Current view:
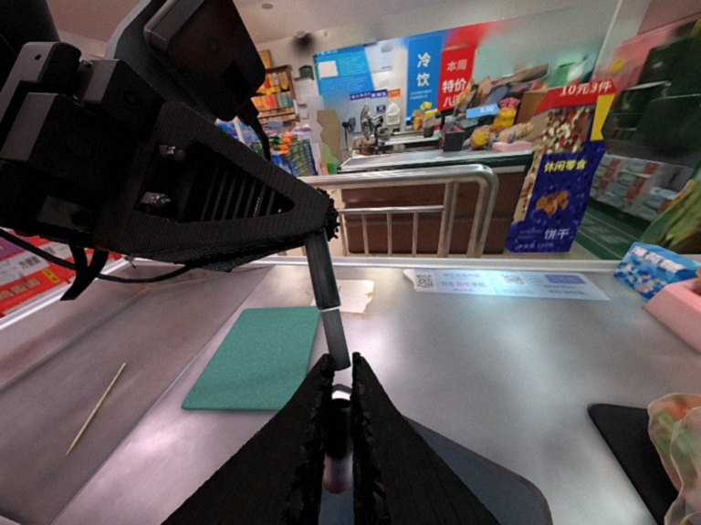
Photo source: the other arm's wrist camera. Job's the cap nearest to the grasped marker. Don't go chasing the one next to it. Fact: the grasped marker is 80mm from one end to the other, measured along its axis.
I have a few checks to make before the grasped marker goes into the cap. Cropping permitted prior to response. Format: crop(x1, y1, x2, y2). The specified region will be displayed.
crop(280, 300, 420, 440)
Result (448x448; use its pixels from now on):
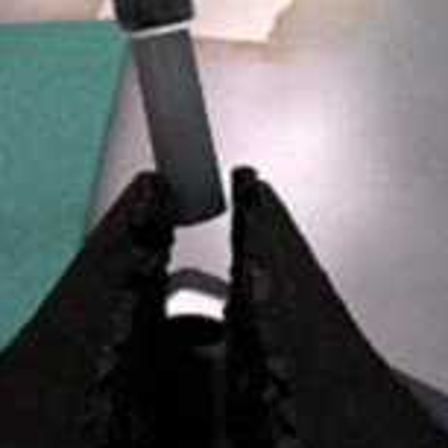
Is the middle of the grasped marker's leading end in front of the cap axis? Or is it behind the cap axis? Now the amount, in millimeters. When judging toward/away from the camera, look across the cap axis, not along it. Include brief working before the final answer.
Leading end at (197, 216), cap at (191, 330)
Gap along the axis ≈ 11.8 mm
Pushed straight in, it lands at (193, 317)
Its miss has a component of 12.7 px away from the viewer
Scale that way ≈ 3.54 px/mm
Offset = 12.7 / 3.54 = 3.6 mm
So: 3.6 mm behind
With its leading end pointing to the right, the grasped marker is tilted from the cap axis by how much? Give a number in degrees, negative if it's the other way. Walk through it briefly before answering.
Leading end at (197, 216)
20 mm back along its center line: (164, 59)
If it were straight, that would be at (203, 55)
The difference has a component of 38.8 px to the left
At about 7.56 px/mm, that's 38.8 / 7.56 = 5.1 mm
Its back end leans asin(5.1 / 20) = 15° that way, so its leading end points to the right
So: +15
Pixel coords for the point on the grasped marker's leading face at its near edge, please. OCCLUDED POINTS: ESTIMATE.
(197, 224)
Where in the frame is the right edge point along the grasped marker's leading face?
(228, 208)
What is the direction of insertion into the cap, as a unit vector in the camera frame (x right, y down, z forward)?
[-0.03, 0.98, -0.19]
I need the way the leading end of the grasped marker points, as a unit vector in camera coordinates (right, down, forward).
[0.22, 0.96, -0.19]
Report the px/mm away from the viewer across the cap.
3.7
